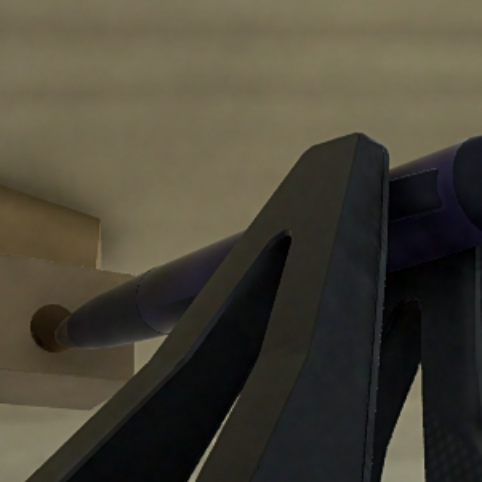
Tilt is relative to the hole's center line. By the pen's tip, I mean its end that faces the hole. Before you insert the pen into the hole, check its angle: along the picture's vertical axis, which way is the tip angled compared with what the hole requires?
Up
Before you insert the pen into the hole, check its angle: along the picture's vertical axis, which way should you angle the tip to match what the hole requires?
Down
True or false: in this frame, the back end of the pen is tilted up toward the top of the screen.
False
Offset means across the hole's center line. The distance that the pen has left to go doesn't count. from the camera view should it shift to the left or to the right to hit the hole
to the left
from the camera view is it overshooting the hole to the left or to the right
to the right
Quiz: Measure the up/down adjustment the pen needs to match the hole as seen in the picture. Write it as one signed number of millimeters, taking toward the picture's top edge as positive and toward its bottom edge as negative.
+1.3 mm
